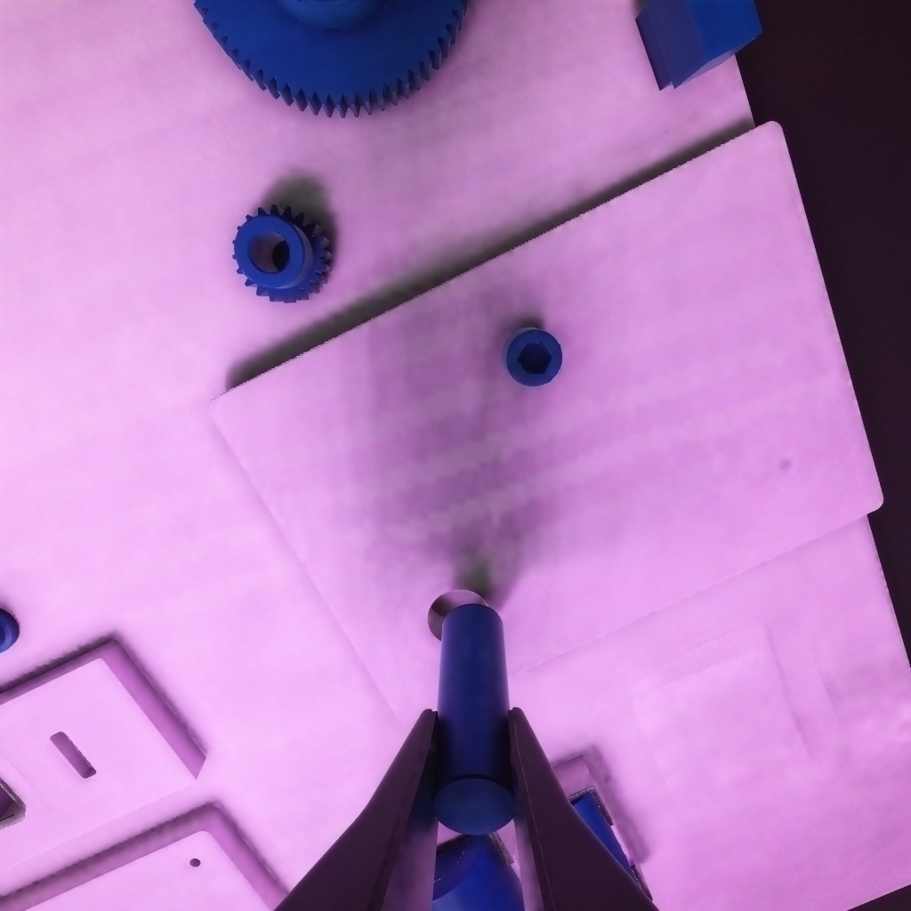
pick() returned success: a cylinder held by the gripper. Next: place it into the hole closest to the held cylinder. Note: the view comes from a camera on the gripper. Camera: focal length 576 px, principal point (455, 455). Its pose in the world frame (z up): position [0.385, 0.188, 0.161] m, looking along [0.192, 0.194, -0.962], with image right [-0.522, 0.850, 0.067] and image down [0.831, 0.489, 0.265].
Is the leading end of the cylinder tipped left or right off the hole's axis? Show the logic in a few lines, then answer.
Leading end at (472, 627)
30 mm back along its center line: (473, 720)
If it were straight, that would be at (486, 706)
The difference has a component of 15.2 px left
At about 4.73 px/mm, that's 15.2 / 4.73 = 3.2 mm
Its back end leans asin(3.2 / 30) = 6° that way, so its leading end points right
=> Right

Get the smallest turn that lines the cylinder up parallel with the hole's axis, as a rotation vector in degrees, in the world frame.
[-1, -9, 0]

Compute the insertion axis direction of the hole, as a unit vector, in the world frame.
[0.00, 0.00, -1.00]

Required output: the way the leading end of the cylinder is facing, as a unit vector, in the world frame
[-0.15, 0.01, -0.99]

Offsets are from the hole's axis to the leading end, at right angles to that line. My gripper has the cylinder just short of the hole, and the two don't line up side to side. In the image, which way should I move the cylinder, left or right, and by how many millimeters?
Left, 3.3 mm

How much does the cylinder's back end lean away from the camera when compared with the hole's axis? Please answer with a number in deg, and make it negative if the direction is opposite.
6

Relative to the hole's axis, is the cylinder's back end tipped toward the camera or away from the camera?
Away

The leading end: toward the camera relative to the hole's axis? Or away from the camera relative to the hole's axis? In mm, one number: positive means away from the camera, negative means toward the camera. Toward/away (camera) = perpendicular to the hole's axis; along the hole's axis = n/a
-2.3

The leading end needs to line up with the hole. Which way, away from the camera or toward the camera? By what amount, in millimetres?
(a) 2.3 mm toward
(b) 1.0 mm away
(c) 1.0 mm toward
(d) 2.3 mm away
d

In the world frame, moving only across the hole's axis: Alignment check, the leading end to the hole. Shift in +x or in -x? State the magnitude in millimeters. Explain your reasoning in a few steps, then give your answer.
Move right ≈ -3.3 mm, along [-0.64, 0.77, 0.00]
Move away from the camera ≈ 2.3 mm, along [0.77, 0.64, 0.00]
x: -3.3 × -0.64 + 2.3 × 0.77 = 3.9 mm
=> +x, 3.9 mm
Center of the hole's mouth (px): (459, 618)
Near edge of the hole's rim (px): (454, 590)
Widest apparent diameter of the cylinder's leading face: 61 px
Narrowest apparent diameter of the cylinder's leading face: 49 px
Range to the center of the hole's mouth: 16.6 cm
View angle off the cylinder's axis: 39 deg
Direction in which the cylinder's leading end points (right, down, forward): [0.02, -0.38, 0.92]
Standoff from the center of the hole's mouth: 9.3 mm
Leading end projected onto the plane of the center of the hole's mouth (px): (469, 608)
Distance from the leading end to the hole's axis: 4.0 mm
